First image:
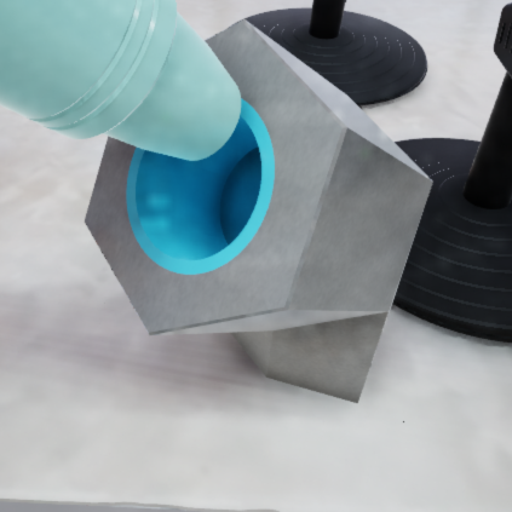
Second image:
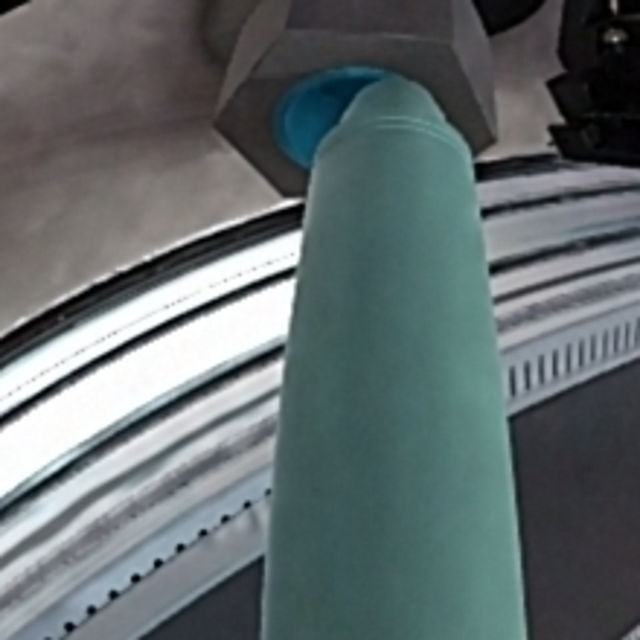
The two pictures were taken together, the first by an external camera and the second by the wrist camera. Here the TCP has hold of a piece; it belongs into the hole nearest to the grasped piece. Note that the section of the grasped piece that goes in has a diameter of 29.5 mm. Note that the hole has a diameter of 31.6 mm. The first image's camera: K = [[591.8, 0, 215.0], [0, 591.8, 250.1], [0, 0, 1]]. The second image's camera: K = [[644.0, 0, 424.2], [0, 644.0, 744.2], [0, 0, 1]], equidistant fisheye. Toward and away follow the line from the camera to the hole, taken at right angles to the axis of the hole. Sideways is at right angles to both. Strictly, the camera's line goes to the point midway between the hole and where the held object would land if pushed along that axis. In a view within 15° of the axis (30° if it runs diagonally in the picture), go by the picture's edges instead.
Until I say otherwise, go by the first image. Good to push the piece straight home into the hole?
Not yet. Swing the piece's tail end 7 deg down in the image and 5 deg closer to the camera, pivoting on its leading end. Shift the piece 12.0 mm down in the image and 0.8 mm farther from the camera. Then push it straight in.
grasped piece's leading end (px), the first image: (208, 120)
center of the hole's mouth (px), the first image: (193, 181)
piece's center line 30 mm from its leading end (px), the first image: (88, 40)
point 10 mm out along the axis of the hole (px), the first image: (160, 171)
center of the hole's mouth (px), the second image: (355, 126)
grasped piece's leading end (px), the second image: (393, 107)
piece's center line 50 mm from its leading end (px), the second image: (391, 239)
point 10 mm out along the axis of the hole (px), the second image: (353, 152)
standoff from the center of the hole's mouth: 3.0 mm
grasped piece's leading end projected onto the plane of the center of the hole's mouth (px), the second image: (393, 100)
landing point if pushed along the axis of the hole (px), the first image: (217, 124)
